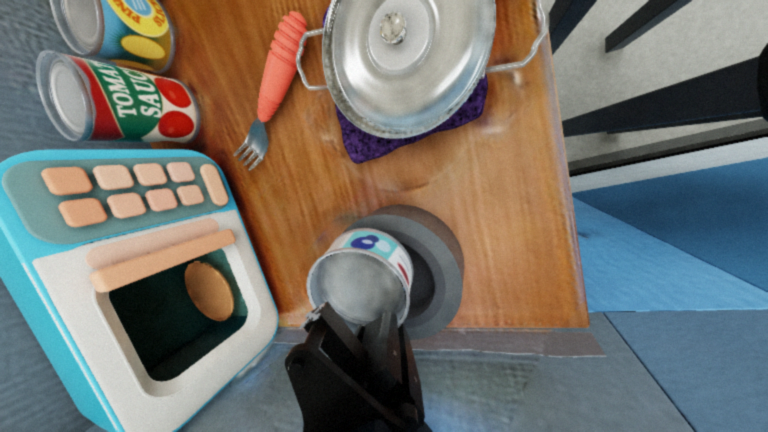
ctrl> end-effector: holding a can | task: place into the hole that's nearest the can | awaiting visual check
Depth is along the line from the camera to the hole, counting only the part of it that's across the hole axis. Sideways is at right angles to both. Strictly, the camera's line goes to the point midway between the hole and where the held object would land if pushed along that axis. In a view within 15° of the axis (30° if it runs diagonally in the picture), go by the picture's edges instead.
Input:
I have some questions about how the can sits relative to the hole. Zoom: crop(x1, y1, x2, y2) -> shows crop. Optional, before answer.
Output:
crop(280, 140, 510, 370)
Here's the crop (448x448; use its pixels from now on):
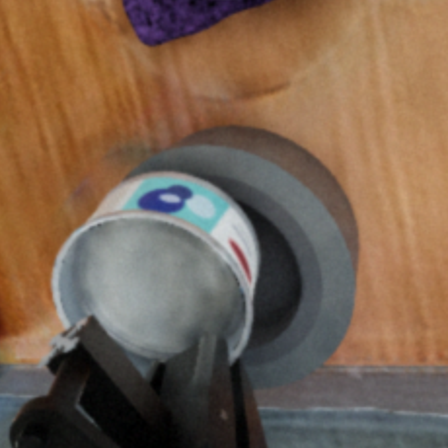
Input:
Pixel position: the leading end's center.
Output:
(173, 250)
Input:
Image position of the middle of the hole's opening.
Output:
(214, 274)
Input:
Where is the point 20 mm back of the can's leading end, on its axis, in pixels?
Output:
(158, 282)
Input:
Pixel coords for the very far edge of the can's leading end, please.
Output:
(133, 305)
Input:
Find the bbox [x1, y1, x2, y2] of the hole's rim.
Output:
[138, 193, 301, 350]
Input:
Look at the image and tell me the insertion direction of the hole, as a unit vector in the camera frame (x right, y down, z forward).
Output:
[0.35, -0.25, 0.90]
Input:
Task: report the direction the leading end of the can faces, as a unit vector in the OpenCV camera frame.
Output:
[0.19, -0.33, 0.92]
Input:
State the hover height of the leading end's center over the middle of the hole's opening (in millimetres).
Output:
8.0
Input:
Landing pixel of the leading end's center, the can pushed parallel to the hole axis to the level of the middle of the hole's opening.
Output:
(181, 241)
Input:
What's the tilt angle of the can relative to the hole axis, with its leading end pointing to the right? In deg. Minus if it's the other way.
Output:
-10
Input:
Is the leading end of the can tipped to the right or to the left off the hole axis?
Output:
Left
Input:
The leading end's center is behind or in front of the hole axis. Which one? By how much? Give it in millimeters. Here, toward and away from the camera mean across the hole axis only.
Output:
2.5 mm in front
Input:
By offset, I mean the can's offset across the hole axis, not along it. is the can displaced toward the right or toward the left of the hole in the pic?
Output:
toward the left
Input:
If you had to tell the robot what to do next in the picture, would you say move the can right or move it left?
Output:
I'd say move it right.
